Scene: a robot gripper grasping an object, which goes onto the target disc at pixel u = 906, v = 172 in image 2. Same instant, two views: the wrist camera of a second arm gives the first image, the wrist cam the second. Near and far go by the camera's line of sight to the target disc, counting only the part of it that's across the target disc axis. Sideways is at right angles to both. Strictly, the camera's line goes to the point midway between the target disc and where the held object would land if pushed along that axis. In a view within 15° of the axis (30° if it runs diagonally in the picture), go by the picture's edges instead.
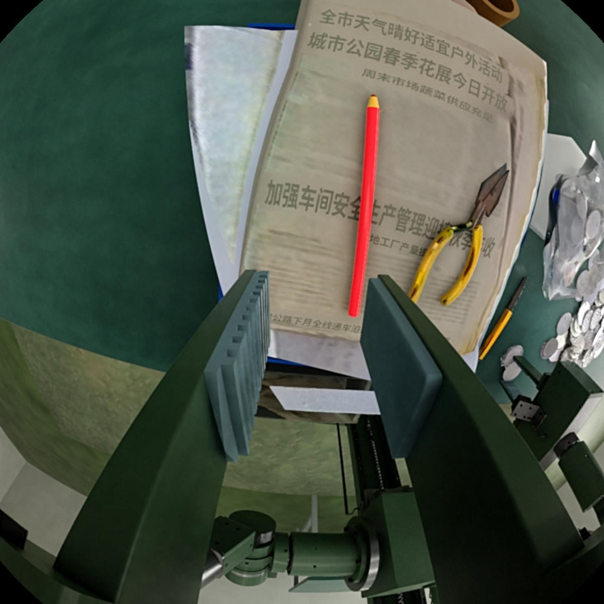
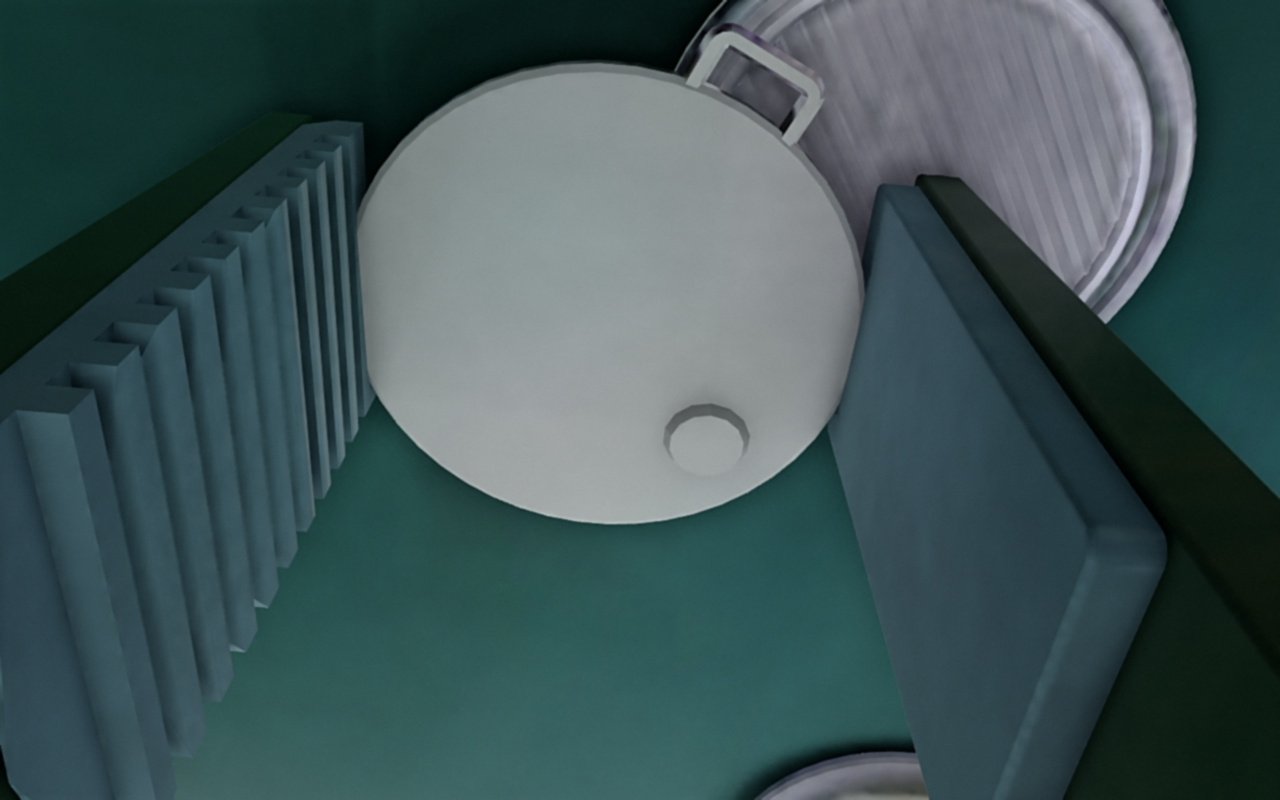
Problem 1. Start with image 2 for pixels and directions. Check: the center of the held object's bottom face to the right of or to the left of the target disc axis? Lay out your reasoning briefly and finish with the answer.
Leading end at [617, 297], target disc at [906, 172]
Gap along the axis ≈ 2.1 mm
Pushed straight on, it lands at [619, 285]
Its miss has a component of 300.5 px to the left
Scale that way ≈ 12.58 px/mm
Offset = 300.5 / 12.58 = 23.9 mm
Answer: Left
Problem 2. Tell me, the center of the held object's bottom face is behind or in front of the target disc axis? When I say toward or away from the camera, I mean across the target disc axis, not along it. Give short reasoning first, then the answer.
Image 2: leading end at [617, 297], target disc at [906, 172]
Image 1: leading end at [512, 369], target disc at [512, 358]
Let g be the gap along the axis, d the offset away from image 2's camera, and s the offset to the right in image 2
s ≈ -23.9 mm
In image 2 it looks -2.0 mm out along the axis: 0.41 g + 0.85 d + 0.32 s = -2.0
In image 1 it looks 13.5 mm out along the axis: 0.82 g + 0.42 d - 0.39 s = 13.5
Solving: g = 2.2 mm, d = 5.6 mm
Answer: Behind
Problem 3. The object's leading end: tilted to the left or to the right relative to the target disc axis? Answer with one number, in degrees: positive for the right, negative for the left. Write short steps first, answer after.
Leading end at [617, 297]
10 mm back along its center line: [608, 360]
If it were straight, that would be at [610, 361]
The difference has a component of 1.6 px to the left
At about 13.44 px/mm, that's 1.6 / 13.44 = 0.1 mm
Its rear end leans asin(0.1 / 10) = 1° that way, so its leading end points to the right
Answer: 1
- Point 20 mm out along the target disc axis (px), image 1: [519, 365]
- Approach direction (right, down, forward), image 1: [0.01, -0.41, 0.91]
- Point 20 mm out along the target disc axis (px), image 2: [967, 294]
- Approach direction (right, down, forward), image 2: [0.04, -0.56, 0.83]
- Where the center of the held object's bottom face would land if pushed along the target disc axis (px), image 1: [511, 369]
